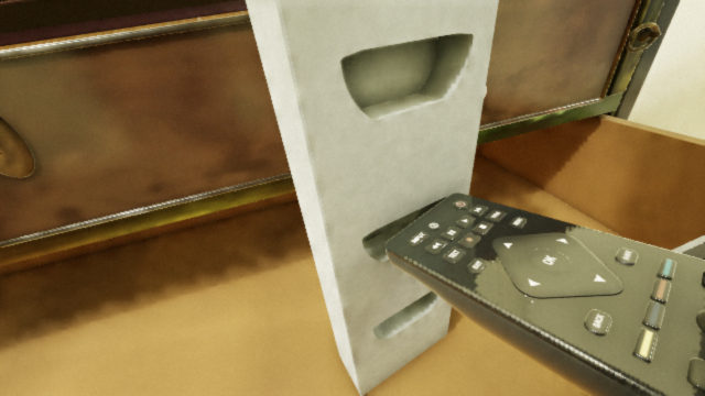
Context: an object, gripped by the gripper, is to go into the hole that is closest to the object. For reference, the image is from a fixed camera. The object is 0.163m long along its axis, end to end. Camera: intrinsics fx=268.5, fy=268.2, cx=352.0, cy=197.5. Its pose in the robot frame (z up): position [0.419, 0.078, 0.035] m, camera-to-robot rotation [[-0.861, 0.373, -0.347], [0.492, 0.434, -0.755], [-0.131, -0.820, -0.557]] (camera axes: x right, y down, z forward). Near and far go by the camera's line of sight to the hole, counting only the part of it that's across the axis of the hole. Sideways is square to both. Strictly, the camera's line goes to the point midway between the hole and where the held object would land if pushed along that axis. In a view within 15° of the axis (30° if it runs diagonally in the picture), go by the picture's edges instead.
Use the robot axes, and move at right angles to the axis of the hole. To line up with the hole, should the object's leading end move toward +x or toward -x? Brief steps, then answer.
Move toward the bottom of the picture ≈ 3.0 mm, along [0.80, 0.00, -0.59]
Move further from the camera ≈ 0.6 mm, along [-0.59, 0.00, -0.80]
x: 3.0 × 0.8 + 0.6 × -0.59 = 2.0 mm
=> +x
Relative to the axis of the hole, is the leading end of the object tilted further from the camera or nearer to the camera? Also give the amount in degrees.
Nearer, 2°
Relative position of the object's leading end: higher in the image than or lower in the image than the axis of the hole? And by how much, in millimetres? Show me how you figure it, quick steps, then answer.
Leading end at (422, 231), hole at (411, 230)
Gap along the axis ≈ 5.5 mm
Pushed straight in, it lands at (414, 225)
Its miss has a component of 6.1 px toward the top of the picture
Scale that way ≈ 2.01 px/mm
Offset = 6.1 / 2.01 = 3.0 mm
=> Higher, 3.0 mm
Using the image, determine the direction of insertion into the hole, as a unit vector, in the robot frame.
[0.00, -1.00, 0.00]
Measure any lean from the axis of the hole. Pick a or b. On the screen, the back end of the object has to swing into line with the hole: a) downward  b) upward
a
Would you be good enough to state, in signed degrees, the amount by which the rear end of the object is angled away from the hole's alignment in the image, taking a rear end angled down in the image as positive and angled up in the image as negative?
-13°
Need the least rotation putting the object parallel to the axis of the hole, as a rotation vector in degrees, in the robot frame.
[-6, 0, -11]
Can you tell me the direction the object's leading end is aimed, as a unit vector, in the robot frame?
[0.20, -0.97, -0.10]
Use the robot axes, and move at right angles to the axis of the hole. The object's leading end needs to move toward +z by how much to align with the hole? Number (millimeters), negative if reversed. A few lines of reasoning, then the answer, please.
Move toward the bottom of the picture ≈ 3.0 mm, along [0.80, 0.00, -0.59]
Move further from the camera ≈ 0.6 mm, along [-0.59, 0.00, -0.80]
z: 3.0 × -0.59 + 0.6 × -0.8 = -2.2 mm
=> -2.2
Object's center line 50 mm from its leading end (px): (541, 282)
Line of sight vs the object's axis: 60°
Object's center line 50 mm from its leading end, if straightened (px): (523, 308)
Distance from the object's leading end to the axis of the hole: 3.1 mm
